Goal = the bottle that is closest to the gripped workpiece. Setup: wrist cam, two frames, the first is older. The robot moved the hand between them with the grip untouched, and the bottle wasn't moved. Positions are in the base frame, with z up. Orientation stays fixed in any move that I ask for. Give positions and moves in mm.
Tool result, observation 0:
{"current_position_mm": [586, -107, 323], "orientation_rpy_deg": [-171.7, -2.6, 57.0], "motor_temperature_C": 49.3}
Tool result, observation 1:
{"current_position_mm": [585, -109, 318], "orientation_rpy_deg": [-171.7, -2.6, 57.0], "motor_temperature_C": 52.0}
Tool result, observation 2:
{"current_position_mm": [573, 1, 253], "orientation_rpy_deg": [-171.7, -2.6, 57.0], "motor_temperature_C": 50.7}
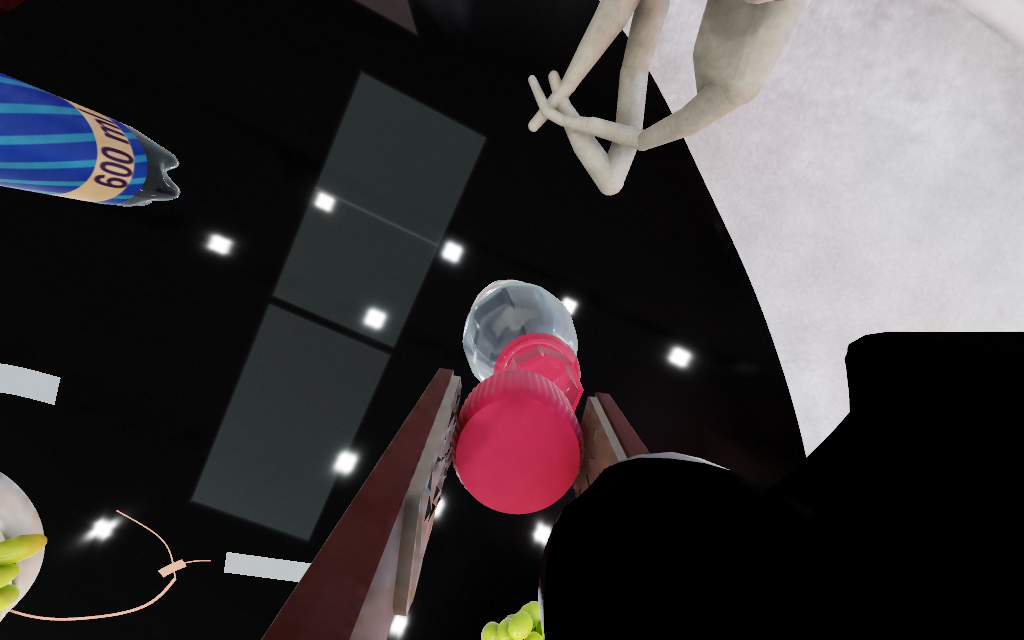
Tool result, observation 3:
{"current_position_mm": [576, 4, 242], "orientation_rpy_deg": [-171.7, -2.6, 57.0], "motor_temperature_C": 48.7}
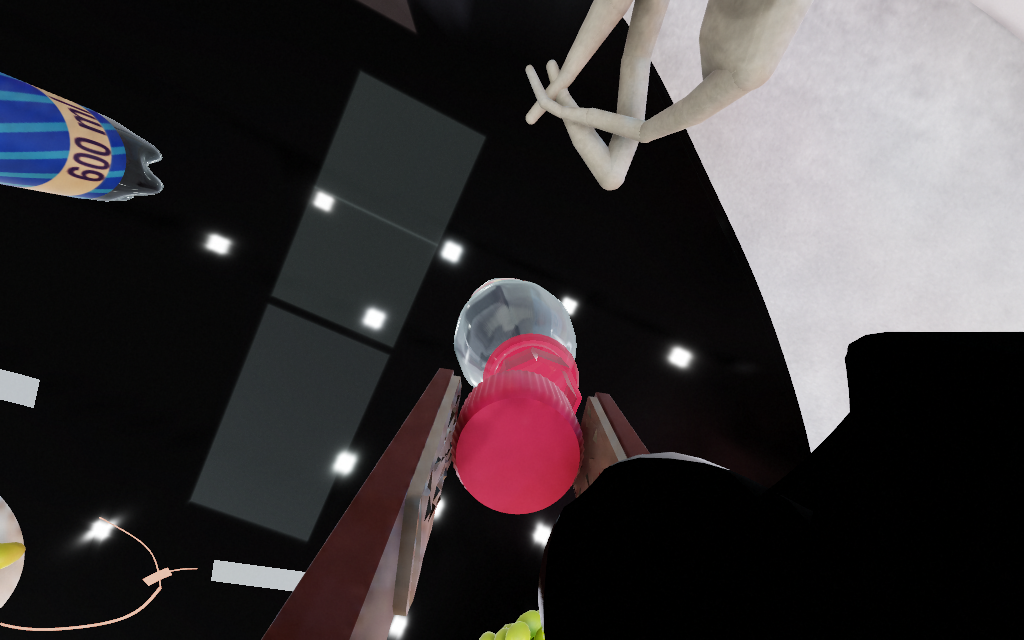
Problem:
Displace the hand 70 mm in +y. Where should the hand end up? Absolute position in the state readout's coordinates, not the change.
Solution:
[576, 74, 242]

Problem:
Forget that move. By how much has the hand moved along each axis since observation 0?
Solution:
[-10, 111, -81]
